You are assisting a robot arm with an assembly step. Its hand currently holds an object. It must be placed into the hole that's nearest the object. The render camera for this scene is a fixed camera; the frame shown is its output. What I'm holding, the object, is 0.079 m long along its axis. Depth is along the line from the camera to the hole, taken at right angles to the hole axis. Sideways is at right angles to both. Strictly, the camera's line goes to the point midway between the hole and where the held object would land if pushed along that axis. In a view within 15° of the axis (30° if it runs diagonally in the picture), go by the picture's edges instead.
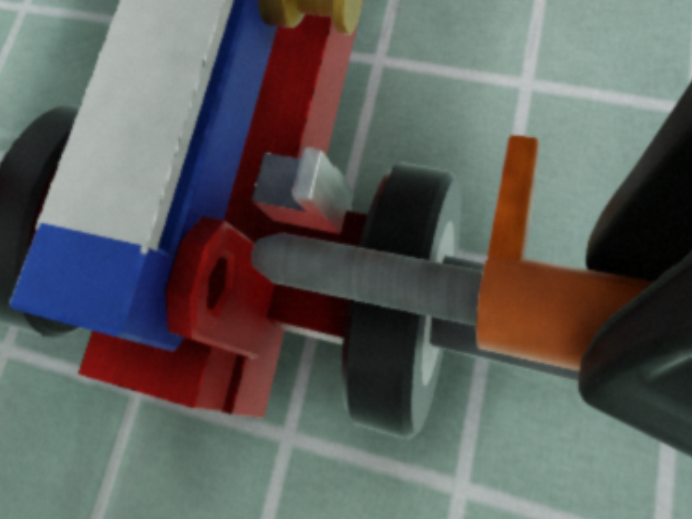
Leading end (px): (255, 253)
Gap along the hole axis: 5.5 mm
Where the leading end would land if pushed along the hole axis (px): (225, 246)
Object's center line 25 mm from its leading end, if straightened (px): (403, 285)

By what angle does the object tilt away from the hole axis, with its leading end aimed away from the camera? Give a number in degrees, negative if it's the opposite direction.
+2
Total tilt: 2°
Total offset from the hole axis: 6.1 mm
